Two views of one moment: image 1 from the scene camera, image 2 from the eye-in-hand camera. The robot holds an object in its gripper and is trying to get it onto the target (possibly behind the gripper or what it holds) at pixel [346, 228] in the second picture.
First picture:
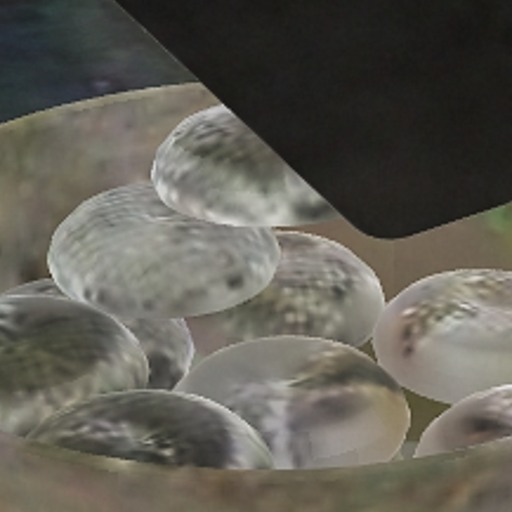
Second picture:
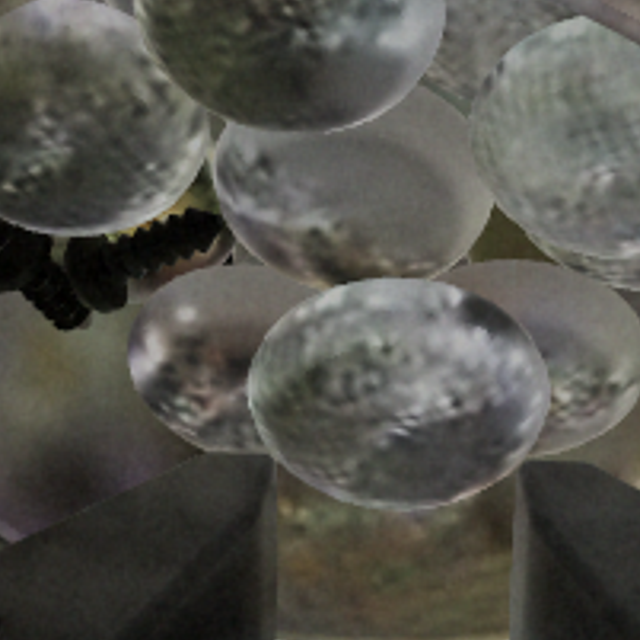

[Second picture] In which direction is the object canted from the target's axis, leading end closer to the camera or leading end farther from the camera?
Farther
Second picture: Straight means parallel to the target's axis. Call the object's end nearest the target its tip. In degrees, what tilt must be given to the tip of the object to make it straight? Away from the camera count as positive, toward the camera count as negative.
-2°
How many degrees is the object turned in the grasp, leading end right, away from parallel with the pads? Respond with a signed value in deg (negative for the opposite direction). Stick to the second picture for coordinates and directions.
0
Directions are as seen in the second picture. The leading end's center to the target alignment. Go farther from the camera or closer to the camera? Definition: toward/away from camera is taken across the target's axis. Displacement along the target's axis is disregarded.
Farther
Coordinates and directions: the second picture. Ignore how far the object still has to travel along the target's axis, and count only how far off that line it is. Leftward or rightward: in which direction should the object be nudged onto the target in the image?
Leftward
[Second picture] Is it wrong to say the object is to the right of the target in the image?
No
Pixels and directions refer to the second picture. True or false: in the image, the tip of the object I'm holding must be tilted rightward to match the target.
True
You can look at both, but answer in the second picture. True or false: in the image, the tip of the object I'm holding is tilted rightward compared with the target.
False
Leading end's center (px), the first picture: (279, 182)
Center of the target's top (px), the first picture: (286, 368)
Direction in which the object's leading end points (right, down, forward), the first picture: [0.01, 0.89, 0.46]
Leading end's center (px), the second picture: (398, 382)
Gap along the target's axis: 11.1 mm
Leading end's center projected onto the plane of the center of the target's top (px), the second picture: (417, 229)
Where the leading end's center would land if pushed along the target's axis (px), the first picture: (283, 339)
